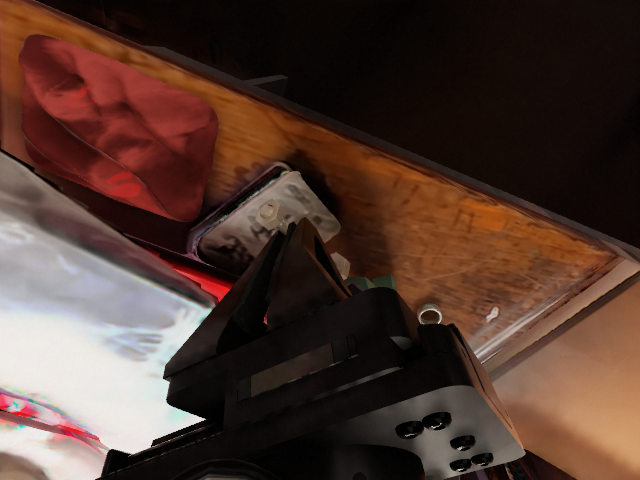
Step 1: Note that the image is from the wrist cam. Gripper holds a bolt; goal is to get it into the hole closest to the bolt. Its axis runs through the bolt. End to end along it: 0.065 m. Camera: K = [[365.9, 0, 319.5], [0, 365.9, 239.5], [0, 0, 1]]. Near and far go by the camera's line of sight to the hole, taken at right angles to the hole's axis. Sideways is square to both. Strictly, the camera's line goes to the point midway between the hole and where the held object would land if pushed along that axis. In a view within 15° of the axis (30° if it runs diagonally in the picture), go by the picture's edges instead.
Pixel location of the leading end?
[337, 270]

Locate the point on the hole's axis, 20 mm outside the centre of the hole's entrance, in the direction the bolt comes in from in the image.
[329, 283]

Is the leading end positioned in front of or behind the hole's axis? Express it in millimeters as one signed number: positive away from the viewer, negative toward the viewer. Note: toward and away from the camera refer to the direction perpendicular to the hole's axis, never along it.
-0.6

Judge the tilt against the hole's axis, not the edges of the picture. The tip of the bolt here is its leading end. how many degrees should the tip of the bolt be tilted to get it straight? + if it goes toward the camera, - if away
+8°

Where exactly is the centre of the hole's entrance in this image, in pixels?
[348, 297]

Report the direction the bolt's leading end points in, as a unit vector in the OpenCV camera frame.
[0.49, 0.44, 0.75]

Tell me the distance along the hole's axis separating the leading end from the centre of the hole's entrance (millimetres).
21.9

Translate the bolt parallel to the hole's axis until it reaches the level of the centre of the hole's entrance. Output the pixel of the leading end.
[357, 287]

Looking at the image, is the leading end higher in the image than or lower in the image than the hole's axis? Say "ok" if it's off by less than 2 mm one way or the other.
Higher

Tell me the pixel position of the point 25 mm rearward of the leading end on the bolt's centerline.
[314, 251]
